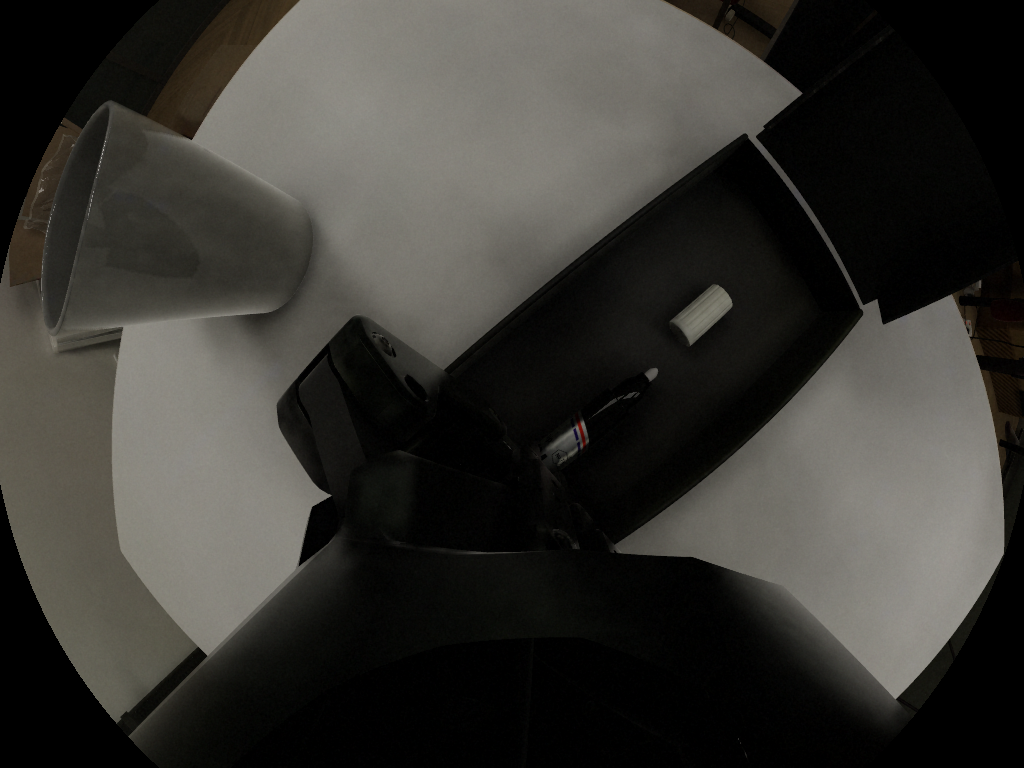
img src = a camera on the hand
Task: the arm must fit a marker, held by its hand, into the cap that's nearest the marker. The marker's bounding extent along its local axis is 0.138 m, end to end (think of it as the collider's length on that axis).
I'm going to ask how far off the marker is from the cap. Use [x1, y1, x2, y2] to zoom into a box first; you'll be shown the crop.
[600, 290, 740, 430]
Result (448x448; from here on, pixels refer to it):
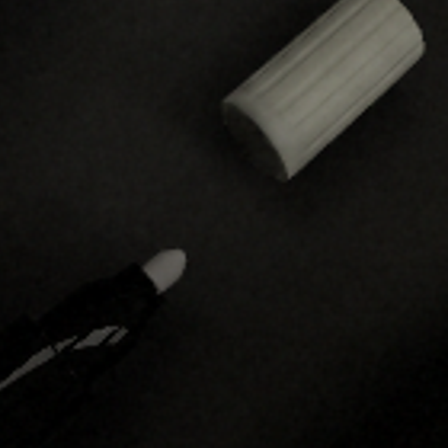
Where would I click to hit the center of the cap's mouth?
(252, 142)
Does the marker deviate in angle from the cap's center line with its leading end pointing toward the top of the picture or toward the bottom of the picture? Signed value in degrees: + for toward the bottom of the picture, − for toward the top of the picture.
0
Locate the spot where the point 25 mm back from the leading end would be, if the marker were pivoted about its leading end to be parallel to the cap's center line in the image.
(36, 375)
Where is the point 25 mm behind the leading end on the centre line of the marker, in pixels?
(36, 375)
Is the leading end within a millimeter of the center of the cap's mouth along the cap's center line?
No
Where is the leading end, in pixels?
(184, 252)
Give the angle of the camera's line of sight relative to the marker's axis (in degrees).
81 degrees
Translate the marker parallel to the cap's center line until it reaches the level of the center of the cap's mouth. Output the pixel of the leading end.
(279, 170)
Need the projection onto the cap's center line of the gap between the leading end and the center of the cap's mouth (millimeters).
17.0 mm
